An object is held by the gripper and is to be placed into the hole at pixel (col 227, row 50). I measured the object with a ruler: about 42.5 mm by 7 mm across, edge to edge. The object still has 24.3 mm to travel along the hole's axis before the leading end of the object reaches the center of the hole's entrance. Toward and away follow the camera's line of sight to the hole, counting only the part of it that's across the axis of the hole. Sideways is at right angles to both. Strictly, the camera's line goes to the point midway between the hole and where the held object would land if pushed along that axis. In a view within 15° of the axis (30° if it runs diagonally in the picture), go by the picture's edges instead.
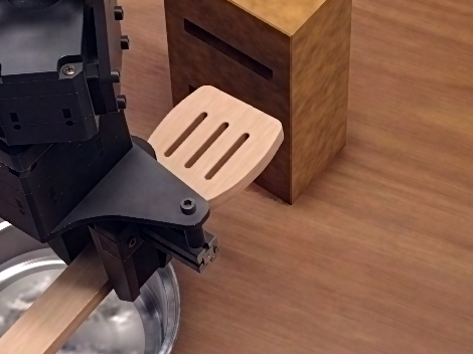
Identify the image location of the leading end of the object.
[246, 107]

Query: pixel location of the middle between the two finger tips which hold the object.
[118, 255]

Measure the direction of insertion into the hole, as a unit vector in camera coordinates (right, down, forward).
[0.64, -0.63, 0.44]

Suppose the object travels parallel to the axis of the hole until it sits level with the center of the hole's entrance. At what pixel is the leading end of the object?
[286, 66]

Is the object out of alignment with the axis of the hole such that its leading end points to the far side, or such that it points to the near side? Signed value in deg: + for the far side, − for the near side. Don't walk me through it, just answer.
-1.4

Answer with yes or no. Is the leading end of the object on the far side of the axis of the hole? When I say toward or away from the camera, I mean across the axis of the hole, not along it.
no

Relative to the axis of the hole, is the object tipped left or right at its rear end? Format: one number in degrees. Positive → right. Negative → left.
0.9

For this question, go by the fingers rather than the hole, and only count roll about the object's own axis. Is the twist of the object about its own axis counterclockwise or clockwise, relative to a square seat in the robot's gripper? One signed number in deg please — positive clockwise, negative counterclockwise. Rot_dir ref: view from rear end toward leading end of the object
-0.2

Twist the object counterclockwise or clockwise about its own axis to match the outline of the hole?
clockwise

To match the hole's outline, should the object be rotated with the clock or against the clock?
with

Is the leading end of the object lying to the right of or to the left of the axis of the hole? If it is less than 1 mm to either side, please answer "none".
right
